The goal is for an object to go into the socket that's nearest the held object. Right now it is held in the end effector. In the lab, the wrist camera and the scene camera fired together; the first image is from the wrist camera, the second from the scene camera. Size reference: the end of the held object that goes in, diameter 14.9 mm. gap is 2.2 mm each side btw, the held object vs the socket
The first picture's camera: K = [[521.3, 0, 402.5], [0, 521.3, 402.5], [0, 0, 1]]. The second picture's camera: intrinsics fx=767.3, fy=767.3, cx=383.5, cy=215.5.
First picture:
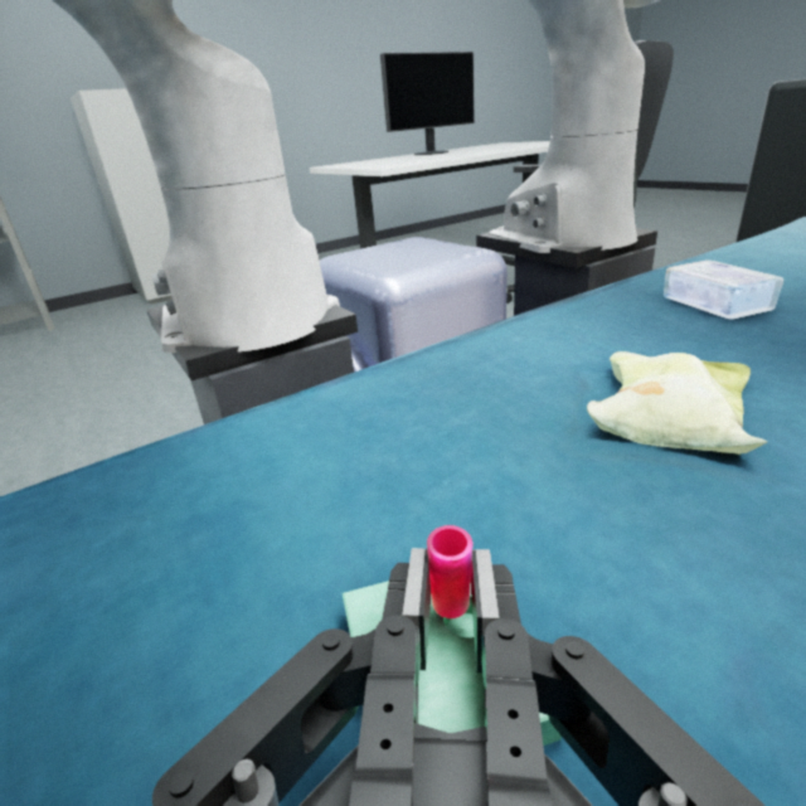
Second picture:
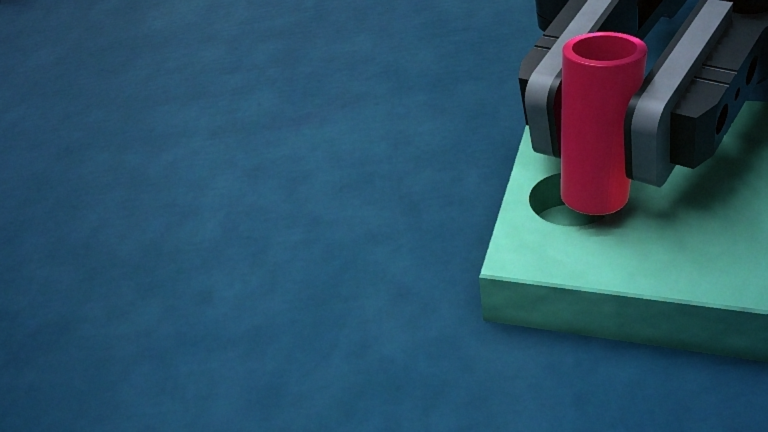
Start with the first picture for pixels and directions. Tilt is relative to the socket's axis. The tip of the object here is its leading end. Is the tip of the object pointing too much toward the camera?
No

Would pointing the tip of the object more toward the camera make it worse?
No

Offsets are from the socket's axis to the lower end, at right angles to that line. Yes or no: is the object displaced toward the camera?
No

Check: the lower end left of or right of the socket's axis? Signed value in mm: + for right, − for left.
-7

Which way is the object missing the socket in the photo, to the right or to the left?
It's missing it to the left.

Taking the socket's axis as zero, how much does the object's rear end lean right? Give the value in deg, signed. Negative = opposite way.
1

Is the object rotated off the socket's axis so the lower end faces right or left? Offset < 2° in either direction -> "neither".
neither
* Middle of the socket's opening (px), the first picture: (468, 615)
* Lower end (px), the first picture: (450, 603)
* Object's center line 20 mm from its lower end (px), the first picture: (450, 570)
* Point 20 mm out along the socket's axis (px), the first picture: (466, 579)
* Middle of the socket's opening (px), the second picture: (571, 198)
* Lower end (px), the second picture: (594, 198)
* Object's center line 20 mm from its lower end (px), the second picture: (599, 118)
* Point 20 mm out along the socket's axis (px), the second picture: (572, 127)
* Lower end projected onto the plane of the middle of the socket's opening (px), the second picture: (593, 212)
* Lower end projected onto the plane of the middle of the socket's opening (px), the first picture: (451, 610)
